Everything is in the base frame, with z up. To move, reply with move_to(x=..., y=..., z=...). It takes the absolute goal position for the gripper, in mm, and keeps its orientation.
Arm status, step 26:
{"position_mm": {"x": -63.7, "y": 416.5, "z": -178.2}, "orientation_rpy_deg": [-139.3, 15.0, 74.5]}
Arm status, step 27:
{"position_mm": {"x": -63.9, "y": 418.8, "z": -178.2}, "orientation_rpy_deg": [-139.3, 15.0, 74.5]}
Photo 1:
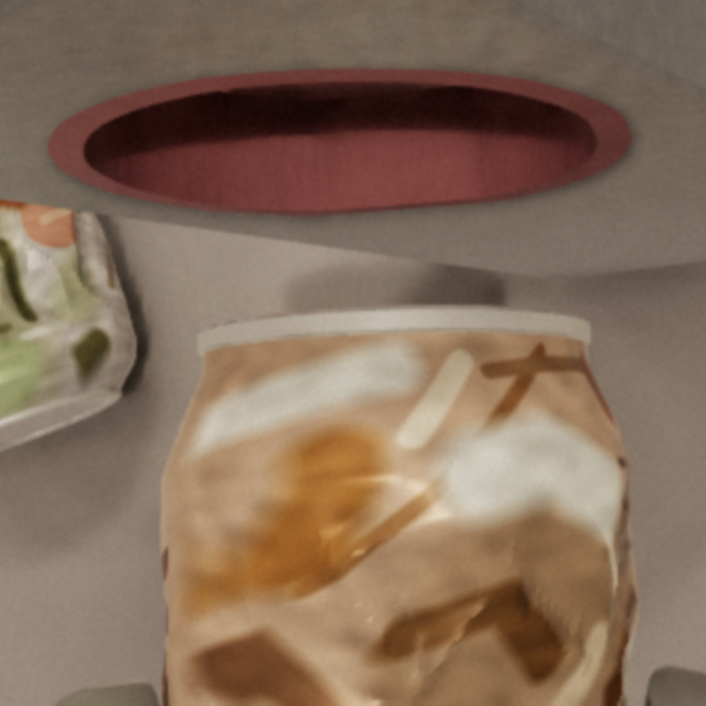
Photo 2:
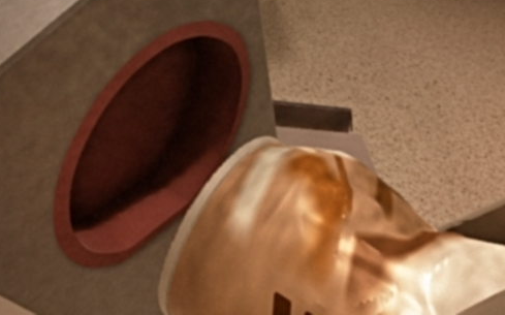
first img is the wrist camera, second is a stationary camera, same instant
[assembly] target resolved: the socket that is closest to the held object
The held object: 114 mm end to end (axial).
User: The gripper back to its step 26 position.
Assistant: move_to(x=-63.7, y=416.5, z=-178.2)
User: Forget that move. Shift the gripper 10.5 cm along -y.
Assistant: move_to(x=-63.9, y=313.8, z=-178.2)
